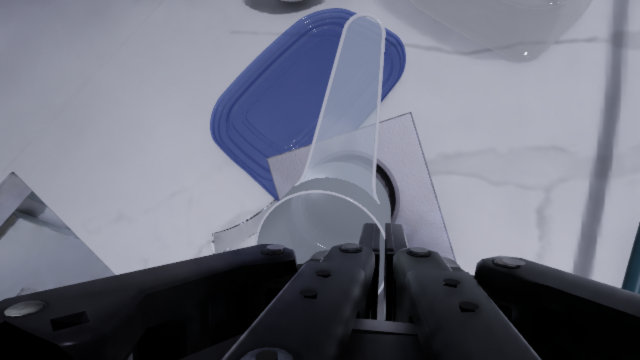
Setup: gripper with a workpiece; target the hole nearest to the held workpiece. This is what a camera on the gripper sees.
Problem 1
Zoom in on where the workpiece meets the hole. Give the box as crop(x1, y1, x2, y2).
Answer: crop(210, 130, 400, 320)
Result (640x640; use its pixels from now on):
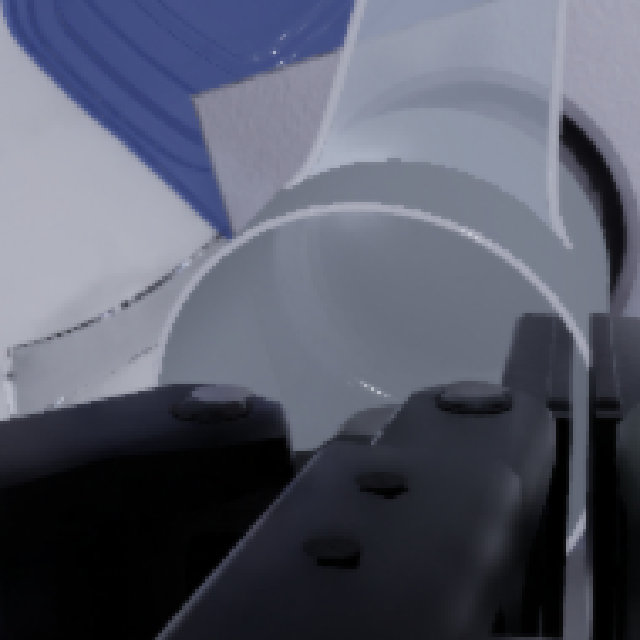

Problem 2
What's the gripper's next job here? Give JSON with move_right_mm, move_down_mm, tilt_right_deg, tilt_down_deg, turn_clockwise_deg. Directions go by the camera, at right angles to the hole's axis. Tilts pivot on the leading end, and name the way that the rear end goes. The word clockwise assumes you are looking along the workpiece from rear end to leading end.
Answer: {"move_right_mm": 1.1, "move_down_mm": -1.6, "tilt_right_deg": 0, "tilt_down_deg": -12, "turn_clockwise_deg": 0}

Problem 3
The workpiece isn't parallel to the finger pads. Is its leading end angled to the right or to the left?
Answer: right

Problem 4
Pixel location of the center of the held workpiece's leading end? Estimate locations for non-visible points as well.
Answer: (439, 265)

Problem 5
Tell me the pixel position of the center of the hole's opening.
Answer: (468, 236)

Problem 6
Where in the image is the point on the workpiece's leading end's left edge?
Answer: (281, 261)

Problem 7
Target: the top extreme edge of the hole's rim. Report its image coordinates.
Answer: (469, 81)

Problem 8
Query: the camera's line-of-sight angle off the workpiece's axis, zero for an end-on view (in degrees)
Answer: 22°

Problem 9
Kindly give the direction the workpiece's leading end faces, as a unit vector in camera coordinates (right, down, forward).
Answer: [0.19, -0.27, 0.94]

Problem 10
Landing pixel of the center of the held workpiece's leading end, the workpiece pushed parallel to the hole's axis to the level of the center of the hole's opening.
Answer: (461, 246)
